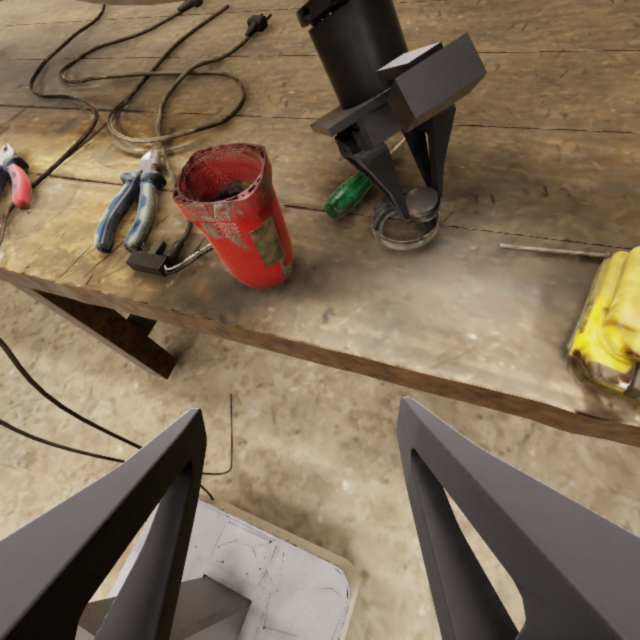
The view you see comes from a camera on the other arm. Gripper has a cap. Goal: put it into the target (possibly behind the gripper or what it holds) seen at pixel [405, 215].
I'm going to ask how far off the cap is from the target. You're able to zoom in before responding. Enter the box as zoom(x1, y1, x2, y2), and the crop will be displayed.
zoom(340, 160, 500, 320)
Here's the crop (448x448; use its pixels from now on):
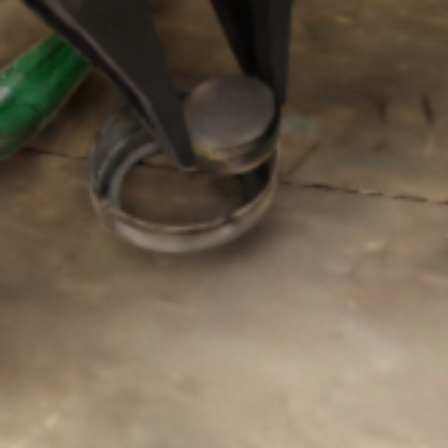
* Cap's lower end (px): (229, 135)
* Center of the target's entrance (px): (182, 156)
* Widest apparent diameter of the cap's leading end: 105 px
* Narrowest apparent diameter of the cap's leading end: 78 px
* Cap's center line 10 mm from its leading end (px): (226, 113)
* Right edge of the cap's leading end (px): (281, 130)
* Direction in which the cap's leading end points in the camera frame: [0.31, 0.39, 0.86]
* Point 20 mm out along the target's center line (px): (183, 109)
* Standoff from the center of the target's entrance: 10 mm
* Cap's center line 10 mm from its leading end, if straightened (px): (231, 110)
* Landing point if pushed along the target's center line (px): (227, 158)
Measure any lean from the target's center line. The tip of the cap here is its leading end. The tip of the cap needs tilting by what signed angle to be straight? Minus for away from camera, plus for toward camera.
+6°
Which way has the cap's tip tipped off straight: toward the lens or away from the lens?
Away from the lens, by 6°.
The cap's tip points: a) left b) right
b
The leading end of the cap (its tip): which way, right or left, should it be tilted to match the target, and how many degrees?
Left, 7°
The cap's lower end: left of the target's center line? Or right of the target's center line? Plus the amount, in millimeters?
Right, 14 mm
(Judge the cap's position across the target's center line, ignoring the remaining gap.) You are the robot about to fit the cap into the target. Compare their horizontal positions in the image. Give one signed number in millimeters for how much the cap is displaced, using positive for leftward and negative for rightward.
-14 mm
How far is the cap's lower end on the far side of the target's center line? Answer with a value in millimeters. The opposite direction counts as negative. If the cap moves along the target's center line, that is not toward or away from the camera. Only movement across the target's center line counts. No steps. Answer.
-1
